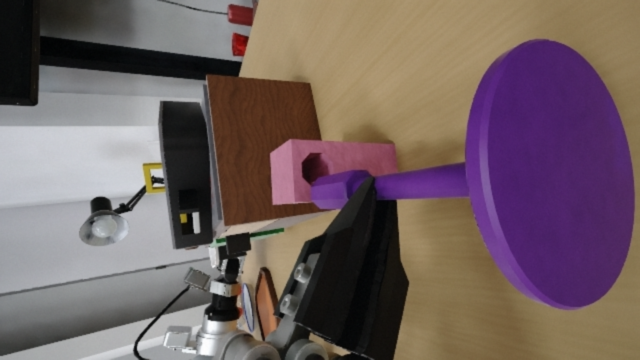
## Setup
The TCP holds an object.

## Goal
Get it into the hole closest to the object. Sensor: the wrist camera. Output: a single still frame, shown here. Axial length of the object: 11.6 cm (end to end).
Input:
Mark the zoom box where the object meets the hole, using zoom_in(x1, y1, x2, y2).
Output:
zoom_in(260, 110, 390, 240)
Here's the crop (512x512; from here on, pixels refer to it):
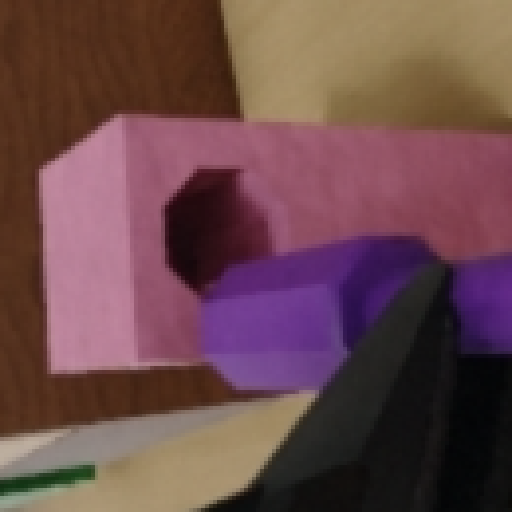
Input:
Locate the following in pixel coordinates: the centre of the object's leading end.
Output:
[253, 326]
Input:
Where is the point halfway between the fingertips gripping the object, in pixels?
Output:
[476, 283]
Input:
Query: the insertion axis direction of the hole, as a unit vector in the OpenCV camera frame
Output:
[-0.43, 0.11, 0.89]
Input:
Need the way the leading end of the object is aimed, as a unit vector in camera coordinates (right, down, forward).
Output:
[-0.41, 0.08, 0.91]
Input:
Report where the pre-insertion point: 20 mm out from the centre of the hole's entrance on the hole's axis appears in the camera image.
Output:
[289, 216]
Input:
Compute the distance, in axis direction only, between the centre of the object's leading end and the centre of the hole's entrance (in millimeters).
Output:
10.2 mm
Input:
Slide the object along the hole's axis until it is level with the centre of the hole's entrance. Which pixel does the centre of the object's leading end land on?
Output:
[224, 330]
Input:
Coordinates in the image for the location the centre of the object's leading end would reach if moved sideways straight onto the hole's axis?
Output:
[257, 226]
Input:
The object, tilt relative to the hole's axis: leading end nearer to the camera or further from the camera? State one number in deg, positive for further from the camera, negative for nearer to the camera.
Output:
2
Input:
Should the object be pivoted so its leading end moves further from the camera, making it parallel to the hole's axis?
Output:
no
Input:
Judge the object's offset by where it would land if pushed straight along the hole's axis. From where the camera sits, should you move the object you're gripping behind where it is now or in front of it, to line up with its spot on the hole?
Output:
Behind
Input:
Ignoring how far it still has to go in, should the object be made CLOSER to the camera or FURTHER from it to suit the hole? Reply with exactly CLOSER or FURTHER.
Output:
FURTHER
